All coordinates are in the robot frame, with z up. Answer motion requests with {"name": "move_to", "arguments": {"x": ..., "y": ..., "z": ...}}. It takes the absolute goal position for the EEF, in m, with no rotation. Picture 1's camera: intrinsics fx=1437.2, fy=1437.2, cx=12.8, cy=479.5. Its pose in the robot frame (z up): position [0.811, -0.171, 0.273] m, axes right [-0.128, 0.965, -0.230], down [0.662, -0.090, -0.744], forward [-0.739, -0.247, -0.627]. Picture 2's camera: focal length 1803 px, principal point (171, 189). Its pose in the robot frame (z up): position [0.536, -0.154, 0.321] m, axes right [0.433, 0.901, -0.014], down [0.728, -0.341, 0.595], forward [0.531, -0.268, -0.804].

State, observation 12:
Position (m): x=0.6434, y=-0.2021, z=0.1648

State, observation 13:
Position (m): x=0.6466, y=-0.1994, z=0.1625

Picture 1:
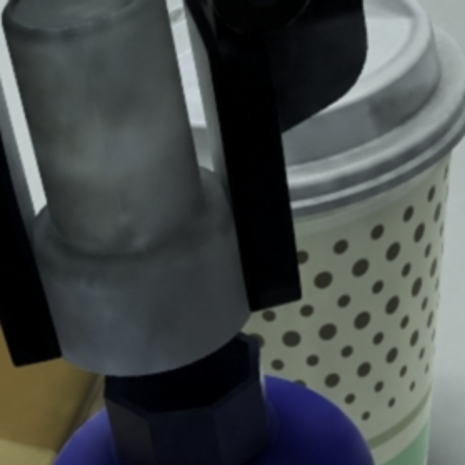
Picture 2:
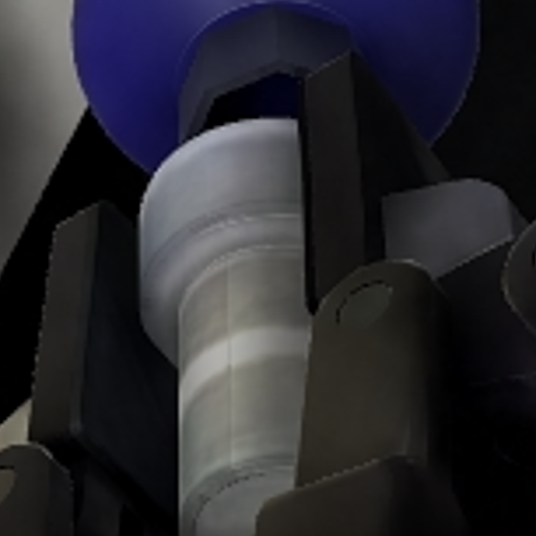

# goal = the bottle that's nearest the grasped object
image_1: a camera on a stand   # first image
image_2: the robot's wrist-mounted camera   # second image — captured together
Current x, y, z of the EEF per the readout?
x=0.6466, y=-0.1994, z=0.1625
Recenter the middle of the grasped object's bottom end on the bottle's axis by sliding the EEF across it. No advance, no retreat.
{"name": "move_to", "arguments": {"x": 0.6452, "y": -0.1971, "z": 0.1625}}
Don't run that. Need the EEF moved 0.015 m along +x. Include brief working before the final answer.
Now at x=0.6466, y=-0.1994, z=0.1625
Move by x=0.0150, y=0.0000, z=0.0000
x: 0.6466 + 0.0150 = 0.6616
y: -0.1994 + 0.0000 = -0.1994
z: 0.1625 + 0.0000 = 0.1625
=> {"name": "move_to", "arguments": {"x": 0.6616, "y": -0.1994, "z": 0.1625}}
